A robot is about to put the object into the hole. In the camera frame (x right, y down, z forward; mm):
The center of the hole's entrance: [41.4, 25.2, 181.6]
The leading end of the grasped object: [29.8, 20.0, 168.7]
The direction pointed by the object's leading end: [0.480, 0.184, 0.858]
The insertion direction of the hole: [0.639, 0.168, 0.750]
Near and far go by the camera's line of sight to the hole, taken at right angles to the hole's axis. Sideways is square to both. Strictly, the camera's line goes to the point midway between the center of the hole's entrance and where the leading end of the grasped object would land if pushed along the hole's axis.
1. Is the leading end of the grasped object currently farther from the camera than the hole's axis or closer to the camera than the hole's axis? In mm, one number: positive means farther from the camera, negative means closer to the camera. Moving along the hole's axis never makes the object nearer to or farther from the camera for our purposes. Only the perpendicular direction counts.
1
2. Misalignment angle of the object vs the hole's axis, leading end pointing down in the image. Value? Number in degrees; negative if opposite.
2
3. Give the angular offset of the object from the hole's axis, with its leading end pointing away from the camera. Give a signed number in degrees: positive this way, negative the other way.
11
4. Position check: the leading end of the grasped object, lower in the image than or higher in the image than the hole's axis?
Higher
